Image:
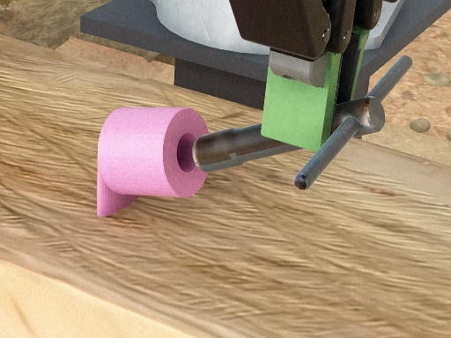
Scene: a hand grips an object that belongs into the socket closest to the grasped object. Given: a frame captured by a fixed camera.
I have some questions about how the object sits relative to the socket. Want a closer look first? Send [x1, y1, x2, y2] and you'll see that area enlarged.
[130, 100, 280, 250]
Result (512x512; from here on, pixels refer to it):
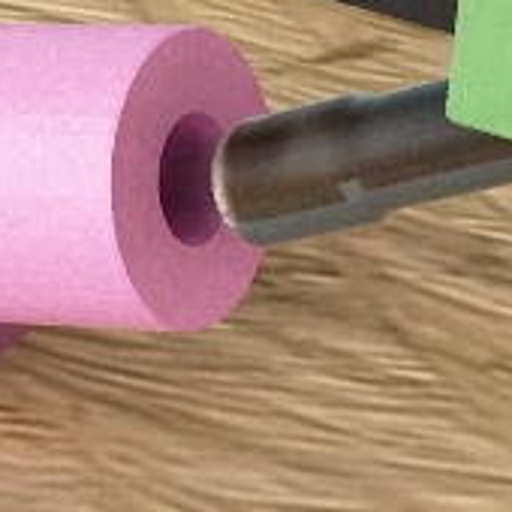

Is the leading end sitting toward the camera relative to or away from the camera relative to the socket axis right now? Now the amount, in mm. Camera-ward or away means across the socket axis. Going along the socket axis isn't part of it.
Toward, 1.7 mm
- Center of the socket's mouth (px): (195, 179)
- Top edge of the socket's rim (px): (197, 110)

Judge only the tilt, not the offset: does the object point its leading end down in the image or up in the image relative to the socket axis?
Down

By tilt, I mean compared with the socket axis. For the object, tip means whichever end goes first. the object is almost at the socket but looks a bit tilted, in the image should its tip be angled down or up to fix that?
its tip should be angled up.
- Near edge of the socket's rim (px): (158, 177)
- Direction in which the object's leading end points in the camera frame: [-0.79, 0.18, 0.59]
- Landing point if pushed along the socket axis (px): (187, 183)
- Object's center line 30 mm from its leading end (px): (465, 134)
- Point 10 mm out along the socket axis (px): (270, 181)
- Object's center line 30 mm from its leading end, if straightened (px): (482, 192)

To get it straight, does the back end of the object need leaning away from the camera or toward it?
Away from the camera

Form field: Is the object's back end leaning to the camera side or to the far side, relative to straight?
The back end leans 6° to the camera side.
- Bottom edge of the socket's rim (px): (193, 247)
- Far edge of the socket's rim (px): (232, 180)
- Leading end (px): (249, 185)
